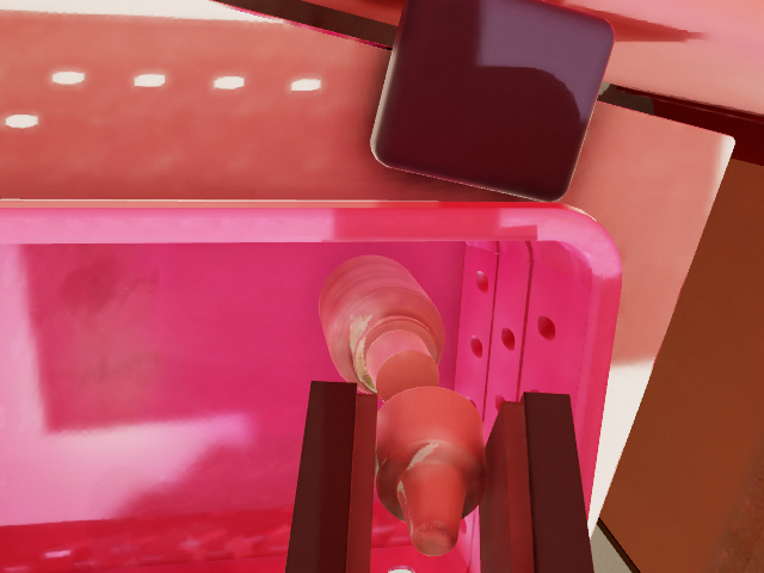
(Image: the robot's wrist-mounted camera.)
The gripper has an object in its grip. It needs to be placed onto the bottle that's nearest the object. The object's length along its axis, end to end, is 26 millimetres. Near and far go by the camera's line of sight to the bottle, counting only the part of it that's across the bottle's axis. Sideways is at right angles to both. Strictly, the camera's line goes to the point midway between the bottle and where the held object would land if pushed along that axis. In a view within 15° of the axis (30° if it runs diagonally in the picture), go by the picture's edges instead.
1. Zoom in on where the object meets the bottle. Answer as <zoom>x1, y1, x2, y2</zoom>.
<zoom>350, 283, 640, 573</zoom>
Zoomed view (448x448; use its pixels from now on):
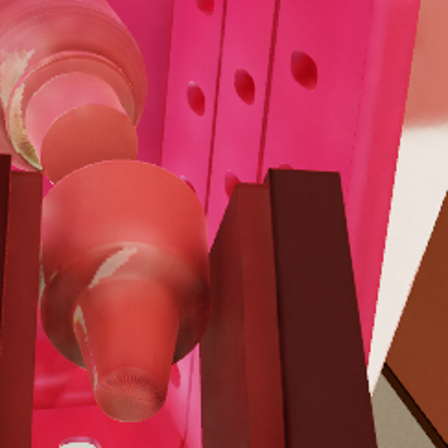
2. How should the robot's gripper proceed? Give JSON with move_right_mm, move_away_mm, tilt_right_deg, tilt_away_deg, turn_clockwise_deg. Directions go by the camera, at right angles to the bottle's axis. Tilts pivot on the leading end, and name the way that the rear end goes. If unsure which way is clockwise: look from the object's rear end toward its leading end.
{"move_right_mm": 0.9, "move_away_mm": 2.5, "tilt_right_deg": 14, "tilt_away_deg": -3, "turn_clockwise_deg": 0}
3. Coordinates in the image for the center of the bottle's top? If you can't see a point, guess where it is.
(89, 150)
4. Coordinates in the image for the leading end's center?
(120, 229)
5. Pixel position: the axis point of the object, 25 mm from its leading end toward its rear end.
(130, 394)
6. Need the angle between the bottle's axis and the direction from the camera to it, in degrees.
28°
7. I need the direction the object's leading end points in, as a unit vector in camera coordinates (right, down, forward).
[0.01, -0.45, 0.89]
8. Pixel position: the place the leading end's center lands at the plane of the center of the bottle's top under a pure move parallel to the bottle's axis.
(75, 138)
